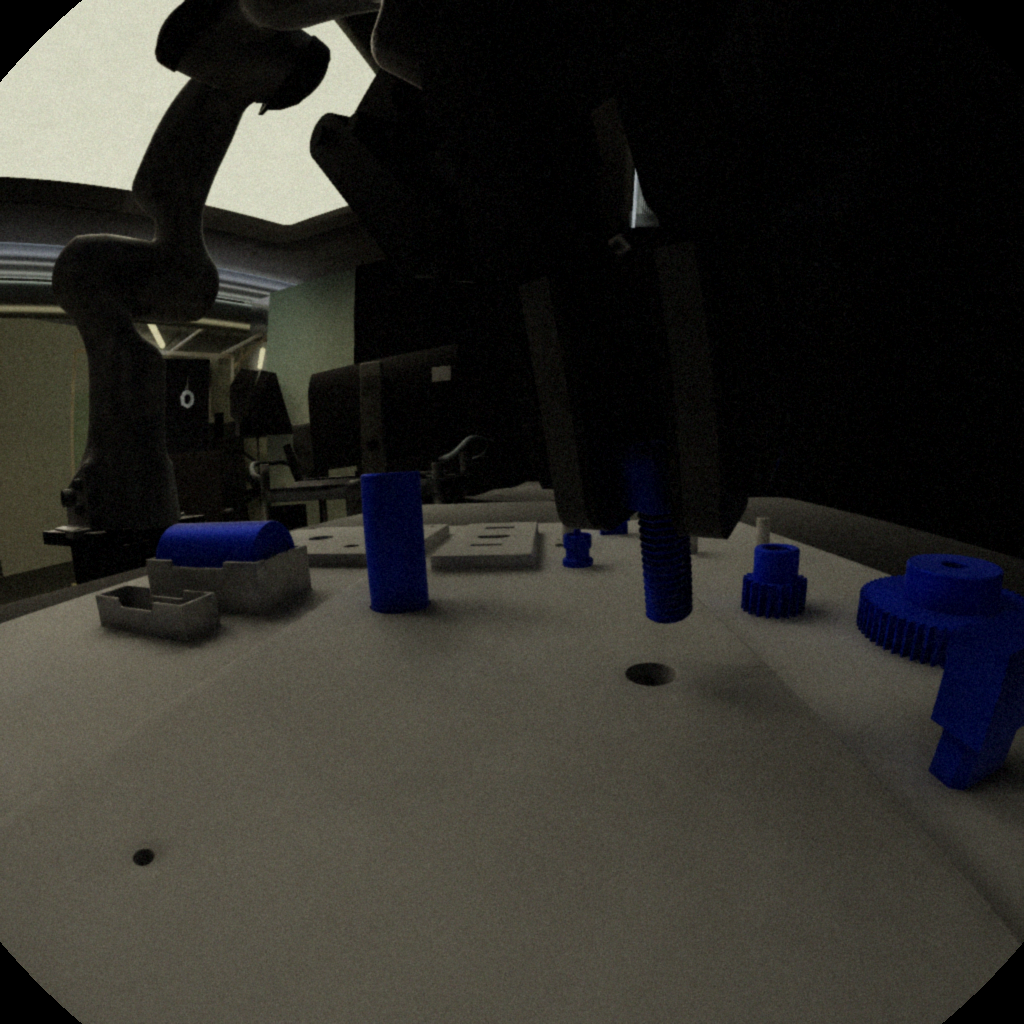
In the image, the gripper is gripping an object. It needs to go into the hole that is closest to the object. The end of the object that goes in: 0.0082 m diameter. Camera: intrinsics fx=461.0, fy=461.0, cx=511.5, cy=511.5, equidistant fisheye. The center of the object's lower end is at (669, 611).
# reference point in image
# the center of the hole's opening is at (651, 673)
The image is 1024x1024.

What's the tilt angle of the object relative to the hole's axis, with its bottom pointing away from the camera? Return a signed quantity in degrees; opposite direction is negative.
+14
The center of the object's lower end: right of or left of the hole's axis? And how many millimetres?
2.5 mm right
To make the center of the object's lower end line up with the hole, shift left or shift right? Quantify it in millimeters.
2.5 mm left
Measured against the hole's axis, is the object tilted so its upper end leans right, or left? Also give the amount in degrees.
5 degrees left
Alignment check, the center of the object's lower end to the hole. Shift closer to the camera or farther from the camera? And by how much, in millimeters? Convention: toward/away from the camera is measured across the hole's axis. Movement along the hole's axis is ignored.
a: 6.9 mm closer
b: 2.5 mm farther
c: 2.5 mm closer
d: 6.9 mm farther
c
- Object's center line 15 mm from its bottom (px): (664, 530)
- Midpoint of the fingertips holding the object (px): (658, 469)
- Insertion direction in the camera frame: [0.04, 0.99, 0.11]
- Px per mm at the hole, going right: 5.7
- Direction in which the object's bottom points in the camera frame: [0.19, 0.93, 0.30]
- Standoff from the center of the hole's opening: 10.8 mm
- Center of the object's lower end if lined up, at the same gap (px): (654, 615)
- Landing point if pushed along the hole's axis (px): (665, 667)
